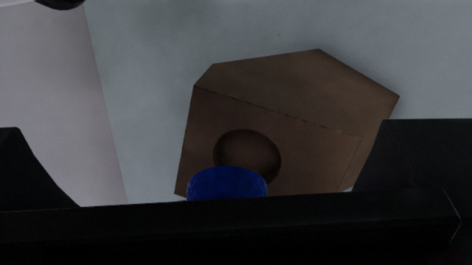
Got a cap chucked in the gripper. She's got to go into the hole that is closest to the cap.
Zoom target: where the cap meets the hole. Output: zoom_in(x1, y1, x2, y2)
zoom_in(120, 30, 330, 240)
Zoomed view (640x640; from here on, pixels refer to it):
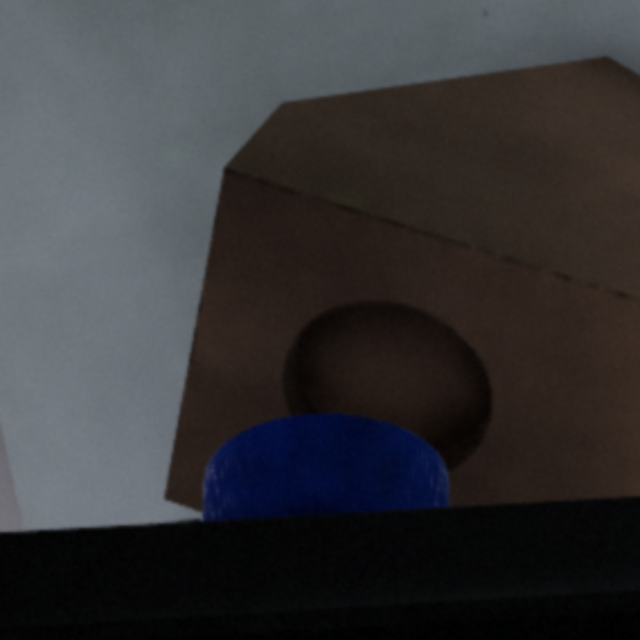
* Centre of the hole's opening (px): (385, 395)
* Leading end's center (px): (326, 483)
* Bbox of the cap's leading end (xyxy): [204, 412, 448, 544]
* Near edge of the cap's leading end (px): (365, 415)
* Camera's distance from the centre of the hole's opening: 18.0 cm
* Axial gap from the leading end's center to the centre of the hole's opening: 34.3 mm
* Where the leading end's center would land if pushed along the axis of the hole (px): (384, 347)

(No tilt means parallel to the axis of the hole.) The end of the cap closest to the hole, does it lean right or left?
It leans left.

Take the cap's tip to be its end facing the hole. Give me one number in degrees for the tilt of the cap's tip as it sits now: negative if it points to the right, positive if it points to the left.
+19°

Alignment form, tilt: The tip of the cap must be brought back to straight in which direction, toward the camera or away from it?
The tip must be brought back 16° away from the camera.

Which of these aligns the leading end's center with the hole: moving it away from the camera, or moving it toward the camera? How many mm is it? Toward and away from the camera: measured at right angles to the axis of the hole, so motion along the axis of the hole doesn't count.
Away, 8.0 mm

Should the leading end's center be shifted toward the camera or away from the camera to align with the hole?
Away
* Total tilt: 25 degrees
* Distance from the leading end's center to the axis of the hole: 8.5 mm
